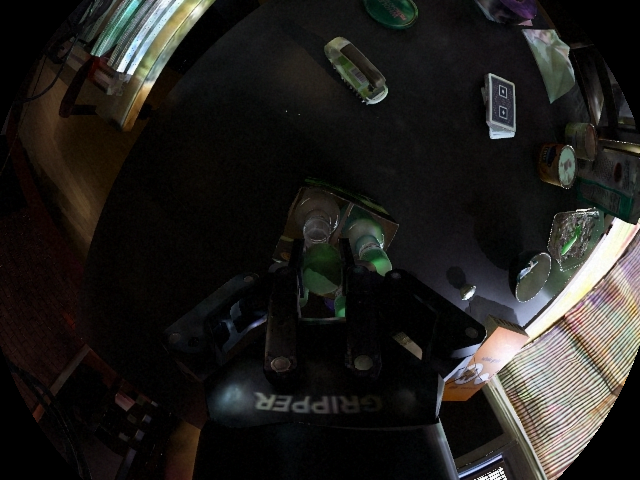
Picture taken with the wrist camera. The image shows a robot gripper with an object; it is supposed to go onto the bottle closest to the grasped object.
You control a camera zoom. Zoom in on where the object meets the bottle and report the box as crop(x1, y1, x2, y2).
crop(260, 190, 360, 290)
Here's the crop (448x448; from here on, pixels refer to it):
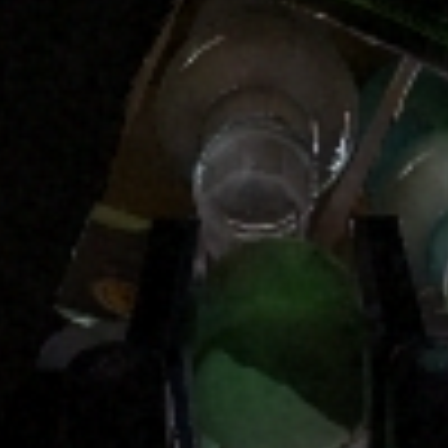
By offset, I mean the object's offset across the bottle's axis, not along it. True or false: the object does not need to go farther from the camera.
True
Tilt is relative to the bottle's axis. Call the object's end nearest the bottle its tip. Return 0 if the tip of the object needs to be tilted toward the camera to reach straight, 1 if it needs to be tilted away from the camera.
1
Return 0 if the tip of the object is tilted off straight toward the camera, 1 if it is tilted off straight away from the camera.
0
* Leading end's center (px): (278, 308)
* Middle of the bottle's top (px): (252, 223)
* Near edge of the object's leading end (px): (279, 234)
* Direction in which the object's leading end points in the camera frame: [0.00, -0.44, 0.90]
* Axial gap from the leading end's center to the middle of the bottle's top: 29.4 mm
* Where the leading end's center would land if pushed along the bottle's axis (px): (277, 233)
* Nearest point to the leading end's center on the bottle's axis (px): (249, 296)
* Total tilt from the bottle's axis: 4°
